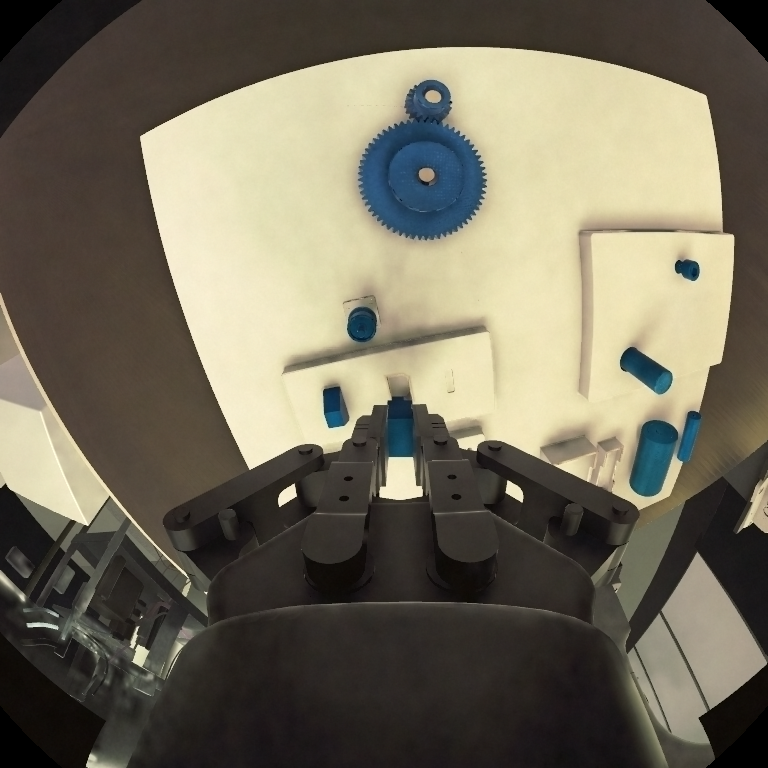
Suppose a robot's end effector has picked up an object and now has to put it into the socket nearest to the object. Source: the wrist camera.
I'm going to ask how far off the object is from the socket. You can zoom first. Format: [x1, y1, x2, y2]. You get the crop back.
[320, 340, 430, 450]
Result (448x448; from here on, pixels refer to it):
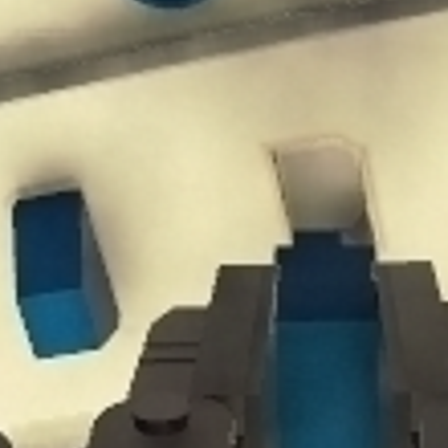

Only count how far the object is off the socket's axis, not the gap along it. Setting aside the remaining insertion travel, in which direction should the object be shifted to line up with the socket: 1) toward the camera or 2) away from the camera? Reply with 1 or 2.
1

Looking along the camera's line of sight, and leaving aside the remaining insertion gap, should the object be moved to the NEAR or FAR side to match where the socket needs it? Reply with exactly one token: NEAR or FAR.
NEAR

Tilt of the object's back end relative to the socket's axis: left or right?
left

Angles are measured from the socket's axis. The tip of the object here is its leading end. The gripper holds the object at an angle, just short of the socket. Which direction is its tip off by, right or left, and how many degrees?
Right, 4 degrees

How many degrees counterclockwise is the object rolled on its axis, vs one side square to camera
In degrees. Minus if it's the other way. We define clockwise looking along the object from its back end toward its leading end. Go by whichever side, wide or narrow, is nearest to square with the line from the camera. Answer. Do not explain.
0

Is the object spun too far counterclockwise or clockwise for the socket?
Clockwise

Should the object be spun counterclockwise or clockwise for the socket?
Counterclockwise

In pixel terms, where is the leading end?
(326, 288)

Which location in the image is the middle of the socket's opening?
(326, 206)

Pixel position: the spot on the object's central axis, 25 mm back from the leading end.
(328, 399)

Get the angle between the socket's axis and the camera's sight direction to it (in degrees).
28°

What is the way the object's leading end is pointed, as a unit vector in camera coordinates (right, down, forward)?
[0.03, -0.42, 0.91]

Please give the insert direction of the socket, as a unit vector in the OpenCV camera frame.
[-0.04, -0.44, 0.90]

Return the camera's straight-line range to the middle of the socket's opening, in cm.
19.1 cm

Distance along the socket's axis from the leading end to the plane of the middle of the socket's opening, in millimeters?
17.3 mm

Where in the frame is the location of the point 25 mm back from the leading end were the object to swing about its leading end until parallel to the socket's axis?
(345, 402)

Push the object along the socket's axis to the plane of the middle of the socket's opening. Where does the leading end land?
(315, 224)
